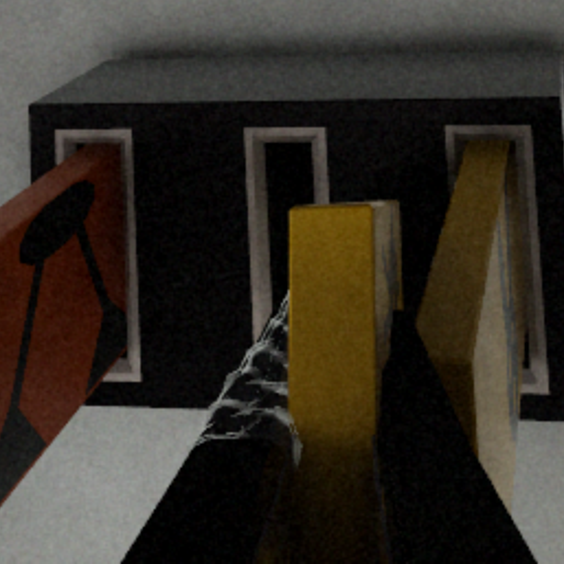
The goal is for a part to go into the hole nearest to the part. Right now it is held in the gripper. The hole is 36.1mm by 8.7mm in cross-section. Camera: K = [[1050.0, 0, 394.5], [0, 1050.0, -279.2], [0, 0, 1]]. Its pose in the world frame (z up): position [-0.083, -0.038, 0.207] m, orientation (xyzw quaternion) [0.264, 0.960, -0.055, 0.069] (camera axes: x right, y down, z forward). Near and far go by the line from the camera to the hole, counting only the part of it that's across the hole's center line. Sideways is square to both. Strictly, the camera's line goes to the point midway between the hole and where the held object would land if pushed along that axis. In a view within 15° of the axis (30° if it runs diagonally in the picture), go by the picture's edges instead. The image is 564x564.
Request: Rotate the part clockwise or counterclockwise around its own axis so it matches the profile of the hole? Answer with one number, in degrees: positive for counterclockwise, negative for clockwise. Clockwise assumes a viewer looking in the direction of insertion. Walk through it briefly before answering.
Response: Across its leading end, its midline runs from (358, 321) to (403, 320)
Matched to the hole, that would run from (358, 321) to (403, 320)
So it's rolled about 0°
So: 0

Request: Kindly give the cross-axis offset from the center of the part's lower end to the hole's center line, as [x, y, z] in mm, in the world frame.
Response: [11.4, -13.2, 0.0]

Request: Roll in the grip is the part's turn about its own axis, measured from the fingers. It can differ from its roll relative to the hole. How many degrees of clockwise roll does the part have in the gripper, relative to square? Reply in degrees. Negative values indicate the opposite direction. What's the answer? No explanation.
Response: -1

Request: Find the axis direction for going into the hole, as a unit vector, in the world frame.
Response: [0.00, 0.00, -1.00]

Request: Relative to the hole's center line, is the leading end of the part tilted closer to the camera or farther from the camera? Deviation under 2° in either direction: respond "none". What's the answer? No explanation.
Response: farther

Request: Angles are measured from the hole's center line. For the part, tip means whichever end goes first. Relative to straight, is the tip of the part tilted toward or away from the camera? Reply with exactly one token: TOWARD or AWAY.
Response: AWAY

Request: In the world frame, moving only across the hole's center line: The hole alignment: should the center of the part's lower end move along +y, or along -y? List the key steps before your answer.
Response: Move right ≈ -17.3 mm, along [-0.56, 0.83, 0.00]
Move farther from the camera ≈ 2.1 mm, along [0.83, 0.56, 0.00]
y: -17.3 × 0.83 + 2.1 × 0.56 = -13.2 mm
So: -y
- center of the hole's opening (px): (290, 255)
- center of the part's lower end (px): (380, 321)
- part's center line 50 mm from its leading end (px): (363, 368)
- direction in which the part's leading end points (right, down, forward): [0.03, 0.41, 0.91]
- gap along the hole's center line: 7.5 mm
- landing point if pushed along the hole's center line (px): (388, 298)
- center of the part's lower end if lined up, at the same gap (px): (278, 276)
